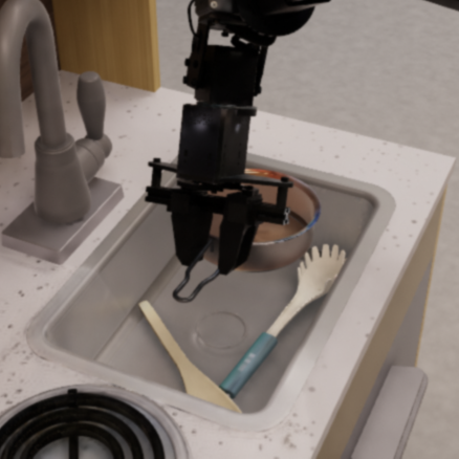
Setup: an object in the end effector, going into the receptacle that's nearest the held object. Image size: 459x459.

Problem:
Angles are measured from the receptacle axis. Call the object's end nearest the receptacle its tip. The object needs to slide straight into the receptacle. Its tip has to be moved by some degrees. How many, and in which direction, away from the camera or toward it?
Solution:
5 degrees, away from the camera.
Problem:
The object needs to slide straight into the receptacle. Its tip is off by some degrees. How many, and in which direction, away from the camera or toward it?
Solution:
5 degrees, toward the camera.
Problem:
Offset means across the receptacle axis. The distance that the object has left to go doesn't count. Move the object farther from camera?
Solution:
No
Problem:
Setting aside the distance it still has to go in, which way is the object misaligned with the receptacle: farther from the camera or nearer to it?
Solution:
Farther
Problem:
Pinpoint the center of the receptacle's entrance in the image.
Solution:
[223, 261]
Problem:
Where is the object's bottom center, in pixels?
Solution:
[250, 237]
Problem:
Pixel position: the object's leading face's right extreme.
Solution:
[310, 238]
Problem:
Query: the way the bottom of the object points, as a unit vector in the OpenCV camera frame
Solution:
[0.01, 0.85, 0.53]
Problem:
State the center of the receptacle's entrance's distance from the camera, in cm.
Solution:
67.6 cm
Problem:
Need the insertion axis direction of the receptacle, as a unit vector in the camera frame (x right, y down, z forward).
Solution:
[0.03, 0.80, 0.60]
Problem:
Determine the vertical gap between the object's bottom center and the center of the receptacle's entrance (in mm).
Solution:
12.9
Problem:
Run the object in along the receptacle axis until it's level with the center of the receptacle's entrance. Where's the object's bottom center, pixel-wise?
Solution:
[250, 251]
